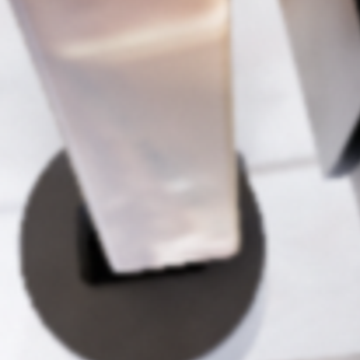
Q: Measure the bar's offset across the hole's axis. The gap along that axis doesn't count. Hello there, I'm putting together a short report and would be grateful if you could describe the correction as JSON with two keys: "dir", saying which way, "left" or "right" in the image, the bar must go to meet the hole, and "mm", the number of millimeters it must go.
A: {"dir": "left", "mm": 9.2}
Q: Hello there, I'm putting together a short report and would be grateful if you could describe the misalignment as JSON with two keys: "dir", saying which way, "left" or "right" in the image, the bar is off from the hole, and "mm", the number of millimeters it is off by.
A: {"dir": "right", "mm": 9.2}
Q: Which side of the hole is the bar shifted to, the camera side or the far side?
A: The camera side, 3.1 mm.
